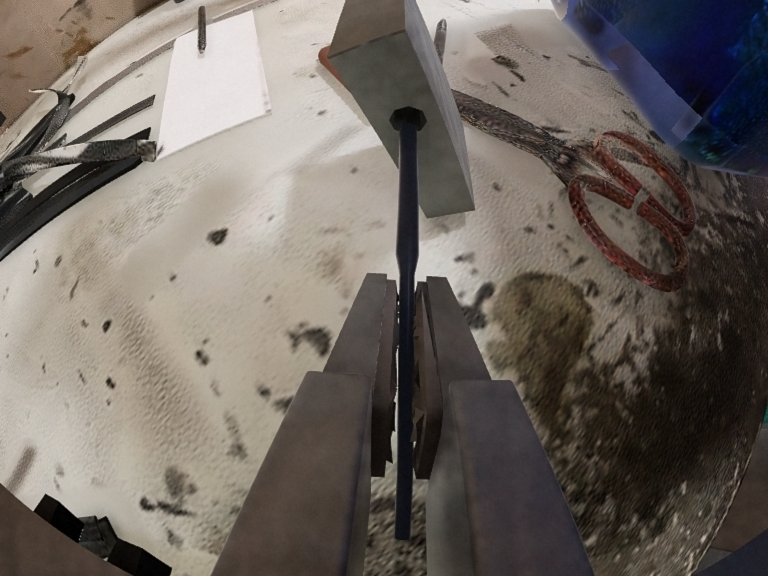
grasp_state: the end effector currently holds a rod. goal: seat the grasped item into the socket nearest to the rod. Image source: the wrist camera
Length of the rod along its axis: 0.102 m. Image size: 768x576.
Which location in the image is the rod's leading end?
(408, 129)
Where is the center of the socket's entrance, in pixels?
(408, 120)
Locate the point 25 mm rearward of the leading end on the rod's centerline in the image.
(408, 186)
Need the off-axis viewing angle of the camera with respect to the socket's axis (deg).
41
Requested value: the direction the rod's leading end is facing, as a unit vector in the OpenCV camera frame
[0.04, -0.88, 0.48]
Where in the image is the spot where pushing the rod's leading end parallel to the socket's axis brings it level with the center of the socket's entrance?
(408, 124)
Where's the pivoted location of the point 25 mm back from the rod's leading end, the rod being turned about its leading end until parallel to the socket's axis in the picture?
(409, 194)
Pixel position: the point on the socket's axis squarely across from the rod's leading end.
(408, 125)
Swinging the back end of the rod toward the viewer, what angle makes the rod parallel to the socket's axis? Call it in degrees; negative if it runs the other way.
-7
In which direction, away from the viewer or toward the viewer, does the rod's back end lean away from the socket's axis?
Toward
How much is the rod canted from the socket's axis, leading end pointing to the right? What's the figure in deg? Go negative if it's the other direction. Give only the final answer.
0
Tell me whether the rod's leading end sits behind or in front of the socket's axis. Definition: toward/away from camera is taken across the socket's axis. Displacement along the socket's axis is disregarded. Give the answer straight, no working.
Behind
